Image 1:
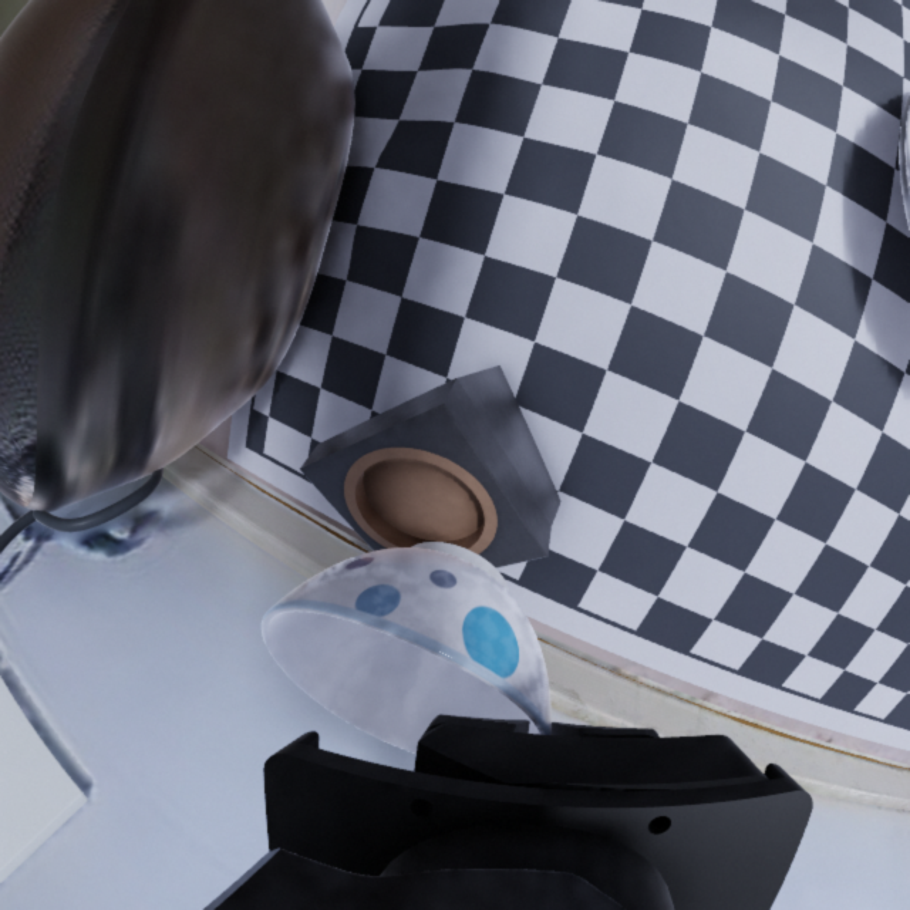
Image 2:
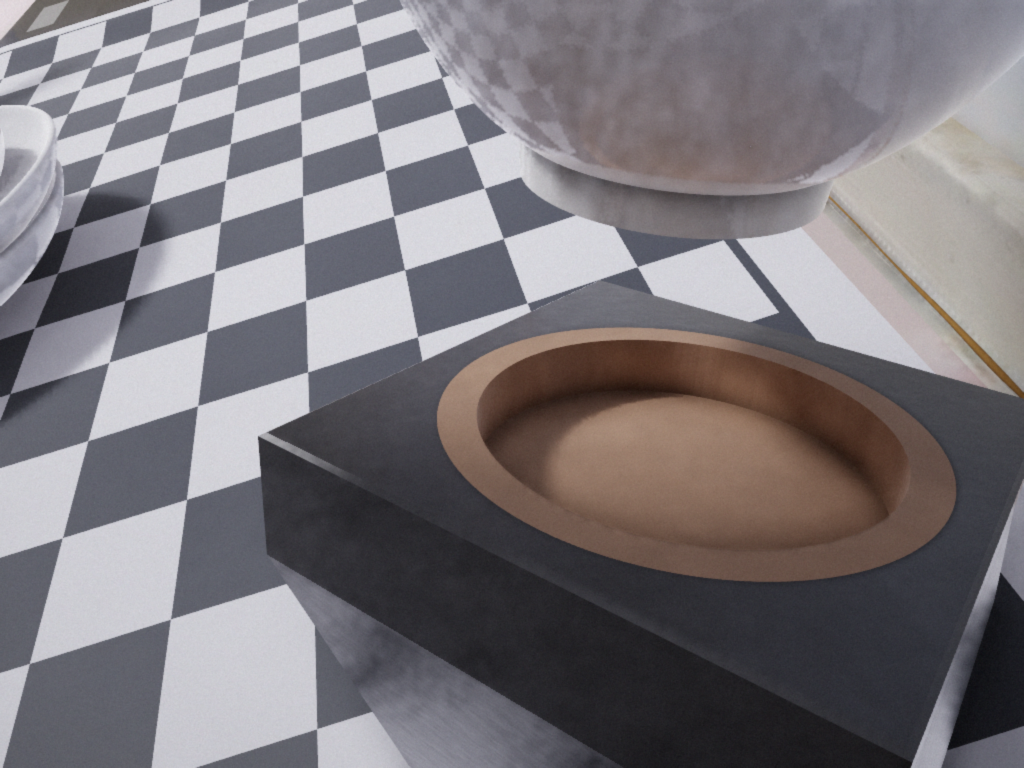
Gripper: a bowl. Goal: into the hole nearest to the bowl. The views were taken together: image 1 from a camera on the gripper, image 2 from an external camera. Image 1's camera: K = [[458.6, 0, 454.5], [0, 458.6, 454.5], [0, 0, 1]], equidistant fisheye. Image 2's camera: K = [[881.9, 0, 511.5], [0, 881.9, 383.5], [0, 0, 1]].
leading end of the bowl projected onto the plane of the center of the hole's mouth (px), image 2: [645, 353]
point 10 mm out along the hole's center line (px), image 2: [695, 365]
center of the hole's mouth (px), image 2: [686, 422]
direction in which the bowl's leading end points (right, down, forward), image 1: [0.34, -0.55, 0.76]
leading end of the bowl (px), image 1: [453, 582]
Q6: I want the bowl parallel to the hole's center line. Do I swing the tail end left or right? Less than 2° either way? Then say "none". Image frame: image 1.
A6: right
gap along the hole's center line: 32.4 mm
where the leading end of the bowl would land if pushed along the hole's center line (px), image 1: [469, 530]
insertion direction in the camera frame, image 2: [-0.06, 0.90, 0.44]
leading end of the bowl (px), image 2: [669, 180]
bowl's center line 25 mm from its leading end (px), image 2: [694, 26]
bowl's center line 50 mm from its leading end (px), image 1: [410, 674]
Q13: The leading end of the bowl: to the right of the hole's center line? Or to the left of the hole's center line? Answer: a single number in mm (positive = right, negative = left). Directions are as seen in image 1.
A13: 27.1
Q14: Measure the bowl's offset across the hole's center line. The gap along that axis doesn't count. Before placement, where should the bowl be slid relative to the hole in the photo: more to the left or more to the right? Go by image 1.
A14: It should be slid more to the left.
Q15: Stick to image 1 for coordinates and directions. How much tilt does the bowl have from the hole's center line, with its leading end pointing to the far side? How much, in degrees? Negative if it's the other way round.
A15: 1.0
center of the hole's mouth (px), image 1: [417, 511]
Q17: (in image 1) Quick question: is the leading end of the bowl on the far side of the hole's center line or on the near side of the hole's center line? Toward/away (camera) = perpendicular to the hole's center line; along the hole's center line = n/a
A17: far side
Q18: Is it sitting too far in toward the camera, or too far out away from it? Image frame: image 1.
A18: Too far out away from it
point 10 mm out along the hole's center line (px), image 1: [411, 526]
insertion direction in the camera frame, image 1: [0.23, -0.61, 0.76]
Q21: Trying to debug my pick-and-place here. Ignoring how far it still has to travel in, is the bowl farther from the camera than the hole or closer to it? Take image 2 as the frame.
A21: Farther
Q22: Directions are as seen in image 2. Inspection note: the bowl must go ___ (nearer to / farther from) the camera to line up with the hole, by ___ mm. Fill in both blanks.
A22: Nearer to, 25.7 mm
